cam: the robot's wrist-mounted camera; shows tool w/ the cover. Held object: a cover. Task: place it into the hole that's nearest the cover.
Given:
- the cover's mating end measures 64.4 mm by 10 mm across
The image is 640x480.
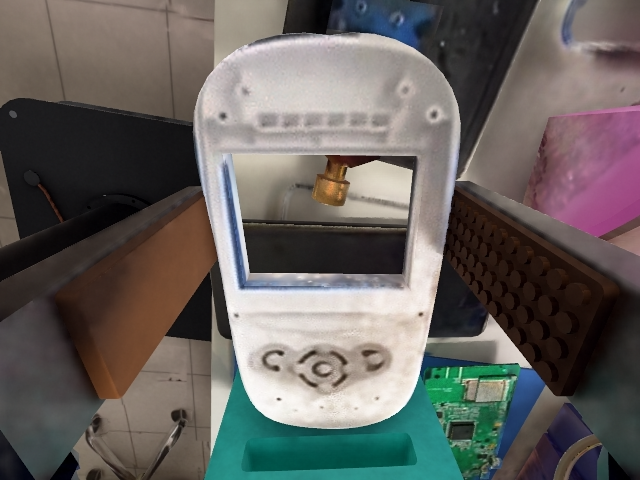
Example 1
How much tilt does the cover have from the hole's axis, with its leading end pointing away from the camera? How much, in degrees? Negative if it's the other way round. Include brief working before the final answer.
If it were straight, the cover would be seen about 37° from end-on
It's seen about 36° from end-on
Its back end leans 37 - 36 = 1° towards the camera, so its leading end points away from the camera
Final answer: 1
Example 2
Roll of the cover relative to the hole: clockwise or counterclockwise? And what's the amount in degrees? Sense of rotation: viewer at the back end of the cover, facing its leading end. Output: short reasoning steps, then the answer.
Across its leading end, its midline runs from (299, 419) to (362, 419)
Matched to the hole, that would run from (298, 420) to (362, 418)
So it's rolled about 2° clockwise
Final answer: Clockwise, 2°
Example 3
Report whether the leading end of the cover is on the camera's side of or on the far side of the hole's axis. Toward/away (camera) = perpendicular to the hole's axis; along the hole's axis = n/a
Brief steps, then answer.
Leading end at (330, 419), hole at (328, 451)
Gap along the axis ≈ 9.1 mm
Pushed straight in, it lands at (330, 434)
Its miss has a component of 16.5 px away from the camera
Scale that way ≈ 2.46 px/mm
Offset = 16.5 / 2.46 = 6.7 mm
Final answer: Far side
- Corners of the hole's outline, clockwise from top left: (246, 438), (409, 432), (419, 465), (239, 472)
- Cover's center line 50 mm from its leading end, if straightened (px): (328, 315)
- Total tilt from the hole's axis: 1°
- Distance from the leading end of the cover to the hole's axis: 6.8 mm
